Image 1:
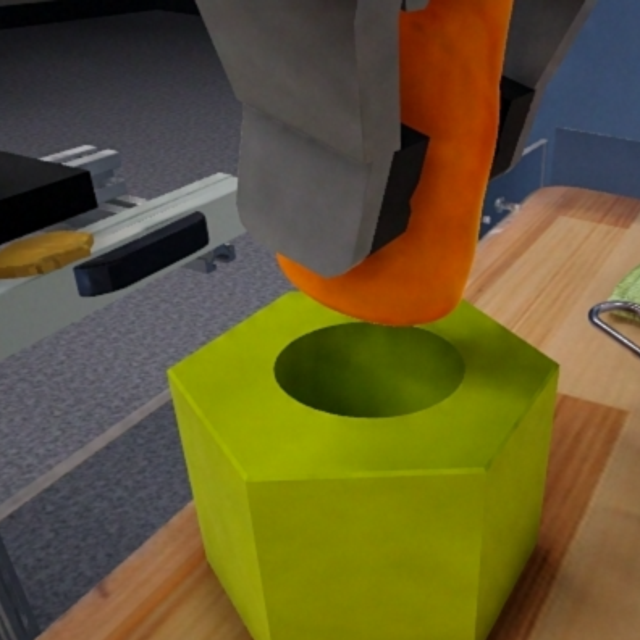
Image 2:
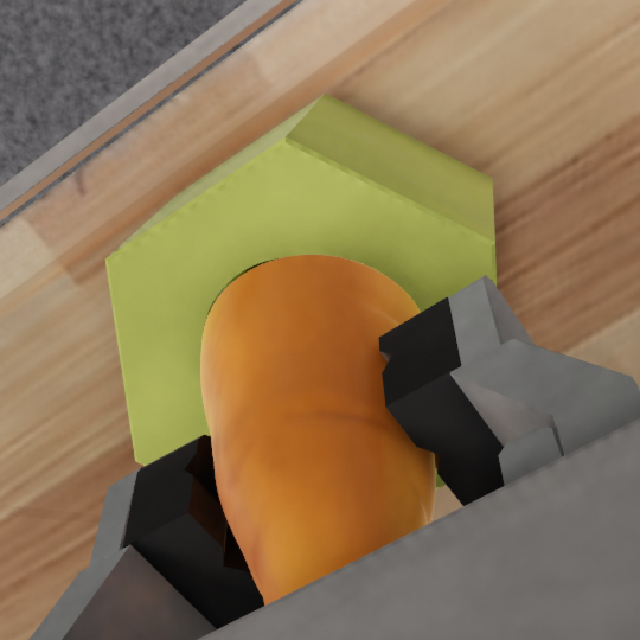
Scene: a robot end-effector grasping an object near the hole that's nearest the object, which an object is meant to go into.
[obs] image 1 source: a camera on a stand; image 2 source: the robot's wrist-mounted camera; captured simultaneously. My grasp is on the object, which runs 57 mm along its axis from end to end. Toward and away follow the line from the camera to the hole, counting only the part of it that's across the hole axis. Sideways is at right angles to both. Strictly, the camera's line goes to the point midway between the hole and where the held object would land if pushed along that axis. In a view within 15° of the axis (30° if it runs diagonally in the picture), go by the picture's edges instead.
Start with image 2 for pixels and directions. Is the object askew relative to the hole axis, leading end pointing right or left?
left

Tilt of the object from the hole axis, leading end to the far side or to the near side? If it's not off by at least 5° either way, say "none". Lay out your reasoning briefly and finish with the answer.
Leading end at (316, 352)
30 mm back along its center line: (319, 495)
If it were straight, that would be at (279, 446)
The difference has a component of 35.2 px to the far side
At about 7.86 px/mm, that's 35.2 / 7.86 = 4.5 mm
Its rear end leans asin(4.5 / 30) = 9° that way, so its leading end points to the near side
Answer: near side

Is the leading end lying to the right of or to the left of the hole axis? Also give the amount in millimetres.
1.1 mm right

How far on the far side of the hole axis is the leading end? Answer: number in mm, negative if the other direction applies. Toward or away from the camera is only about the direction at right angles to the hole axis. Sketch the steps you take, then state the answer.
Image 2: leading end at (316, 352), hole at (305, 359)
Image 1: leading end at (371, 272), hole at (370, 365)
Let g be the gap along the axis, d the offset away from image 2's camera, and s the offset to the right in image 2
s ≈ 1.1 mm
In image 2 it looks -1.4 mm out along the axis: 0.38 g + 0.92 d - 0.01 s = -1.4
In image 1 it looks 15.9 mm out along the axis: 0.85 g - 0.53 d + 0.03 s = 15.9
Solving: g = 14.1 mm, d = -7.3 mm
Answer: -7.3
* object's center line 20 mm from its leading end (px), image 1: (396, 164)
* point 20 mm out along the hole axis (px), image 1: (366, 257)
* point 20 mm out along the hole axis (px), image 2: (283, 412)
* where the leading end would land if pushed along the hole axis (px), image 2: (328, 319)
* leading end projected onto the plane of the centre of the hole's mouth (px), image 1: (373, 343)
